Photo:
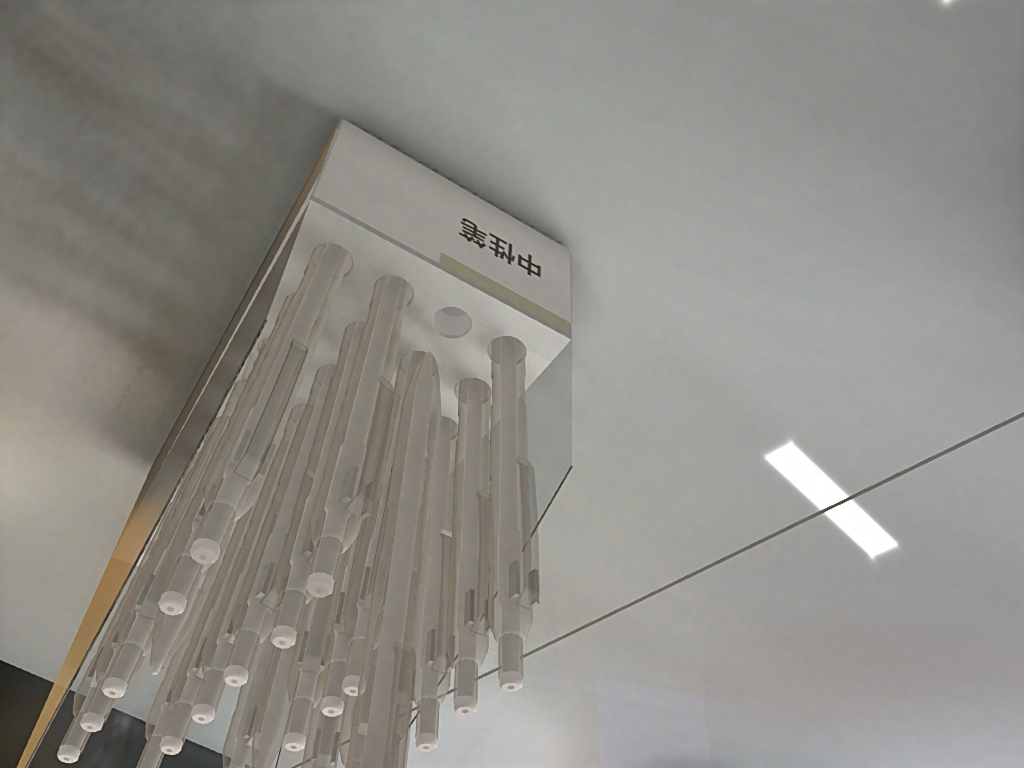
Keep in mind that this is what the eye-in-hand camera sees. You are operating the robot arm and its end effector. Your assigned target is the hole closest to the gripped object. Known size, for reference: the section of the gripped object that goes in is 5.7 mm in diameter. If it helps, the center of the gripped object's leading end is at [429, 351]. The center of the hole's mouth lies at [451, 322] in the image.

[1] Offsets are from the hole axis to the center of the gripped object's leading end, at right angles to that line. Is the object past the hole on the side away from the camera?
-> No
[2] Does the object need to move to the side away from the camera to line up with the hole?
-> Yes
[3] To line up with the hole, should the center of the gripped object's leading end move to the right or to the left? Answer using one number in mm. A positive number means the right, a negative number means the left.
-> 4.5
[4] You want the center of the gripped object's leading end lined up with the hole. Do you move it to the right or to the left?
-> Right
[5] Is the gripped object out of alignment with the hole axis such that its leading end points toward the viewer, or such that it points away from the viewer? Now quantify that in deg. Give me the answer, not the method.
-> Away, 0.4°
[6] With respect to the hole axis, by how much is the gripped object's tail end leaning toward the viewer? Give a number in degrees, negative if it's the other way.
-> 0.4
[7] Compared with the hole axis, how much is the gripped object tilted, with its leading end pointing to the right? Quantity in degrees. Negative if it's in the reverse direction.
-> -1.4
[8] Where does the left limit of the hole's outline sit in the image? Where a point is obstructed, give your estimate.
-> [433, 319]
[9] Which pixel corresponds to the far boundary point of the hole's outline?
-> [449, 336]
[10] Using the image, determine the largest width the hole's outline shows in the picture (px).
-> 37 px
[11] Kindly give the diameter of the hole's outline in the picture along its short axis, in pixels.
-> 29 px
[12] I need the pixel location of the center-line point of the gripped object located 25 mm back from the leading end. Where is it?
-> [419, 423]
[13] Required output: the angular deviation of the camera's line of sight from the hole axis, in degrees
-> 38.5°
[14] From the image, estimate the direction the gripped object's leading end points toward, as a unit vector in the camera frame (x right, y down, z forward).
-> [0.01, -0.67, 0.75]
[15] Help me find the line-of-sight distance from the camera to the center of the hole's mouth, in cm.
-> 23.0 cm
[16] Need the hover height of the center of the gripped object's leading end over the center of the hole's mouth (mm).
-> 16.6 mm
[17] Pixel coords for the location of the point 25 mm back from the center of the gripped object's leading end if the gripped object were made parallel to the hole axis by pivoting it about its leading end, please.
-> [416, 423]
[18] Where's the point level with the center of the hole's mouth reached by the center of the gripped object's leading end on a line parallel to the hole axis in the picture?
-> [436, 310]
